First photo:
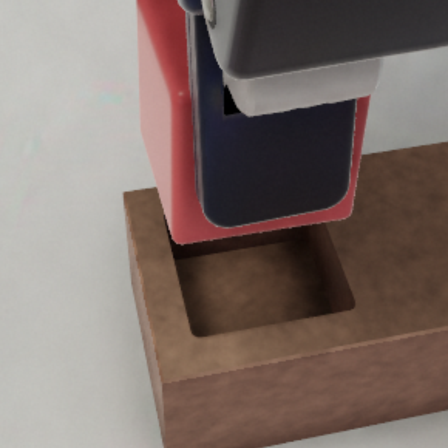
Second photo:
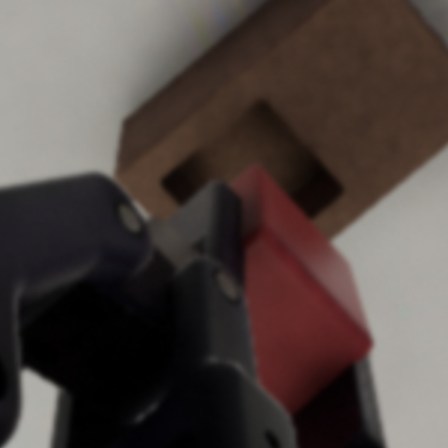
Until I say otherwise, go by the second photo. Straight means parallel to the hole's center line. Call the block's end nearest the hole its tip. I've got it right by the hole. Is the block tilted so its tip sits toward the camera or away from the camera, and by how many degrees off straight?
Tip away from the camera, 5°
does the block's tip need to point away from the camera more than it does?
no
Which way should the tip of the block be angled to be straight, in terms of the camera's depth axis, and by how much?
Toward the camera, 5°
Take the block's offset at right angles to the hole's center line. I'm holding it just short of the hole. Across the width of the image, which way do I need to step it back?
To the right.
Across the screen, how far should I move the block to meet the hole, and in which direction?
2.5 mm to the right
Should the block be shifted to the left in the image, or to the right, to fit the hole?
It should be shifted to the right.
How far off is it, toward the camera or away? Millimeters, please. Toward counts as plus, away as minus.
-2.7 mm
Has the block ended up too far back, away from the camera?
Yes
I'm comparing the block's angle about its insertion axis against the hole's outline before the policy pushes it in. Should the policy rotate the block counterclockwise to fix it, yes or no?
No.
